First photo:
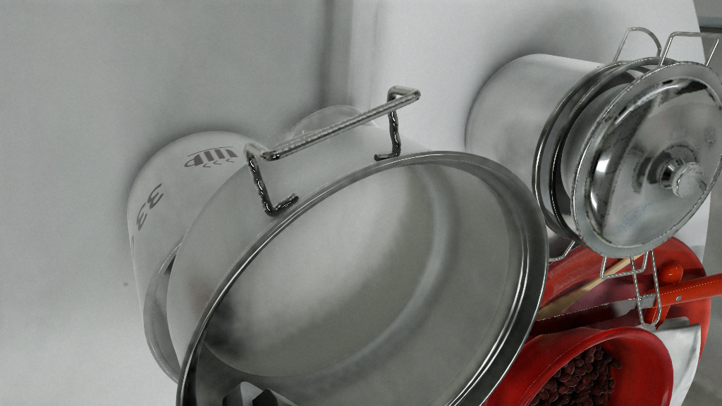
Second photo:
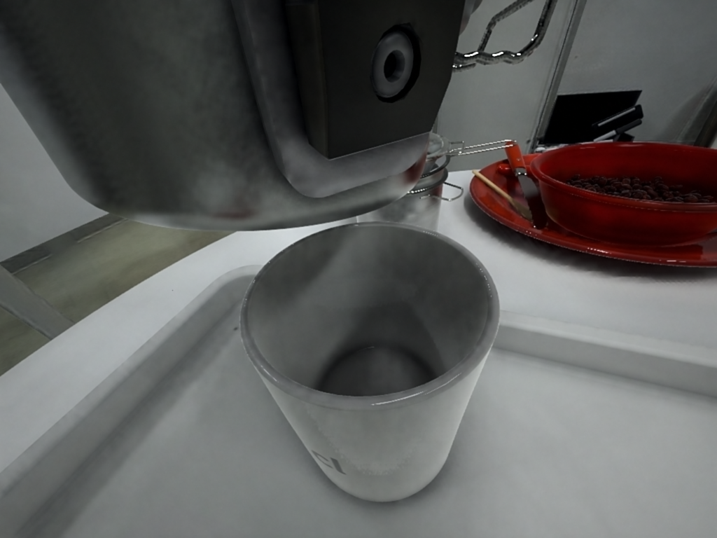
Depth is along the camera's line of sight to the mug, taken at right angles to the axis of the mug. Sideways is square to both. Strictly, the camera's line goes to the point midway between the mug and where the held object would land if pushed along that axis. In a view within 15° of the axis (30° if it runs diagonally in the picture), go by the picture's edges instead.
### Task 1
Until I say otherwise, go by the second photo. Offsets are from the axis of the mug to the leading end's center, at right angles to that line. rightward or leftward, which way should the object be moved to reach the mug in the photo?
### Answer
rightward

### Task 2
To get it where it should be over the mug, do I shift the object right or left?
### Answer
right

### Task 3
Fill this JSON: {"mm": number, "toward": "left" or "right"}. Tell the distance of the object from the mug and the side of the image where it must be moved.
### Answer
{"mm": 20, "toward": "right"}

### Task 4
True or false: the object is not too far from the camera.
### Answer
False

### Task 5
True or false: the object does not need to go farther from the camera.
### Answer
True

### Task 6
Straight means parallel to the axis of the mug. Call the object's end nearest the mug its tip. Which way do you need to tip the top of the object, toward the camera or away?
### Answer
toward

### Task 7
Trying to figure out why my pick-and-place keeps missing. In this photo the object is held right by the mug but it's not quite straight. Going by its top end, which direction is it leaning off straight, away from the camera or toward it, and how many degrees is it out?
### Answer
Away from the camera, 2°

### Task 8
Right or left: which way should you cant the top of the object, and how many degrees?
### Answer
Left, 9 degrees
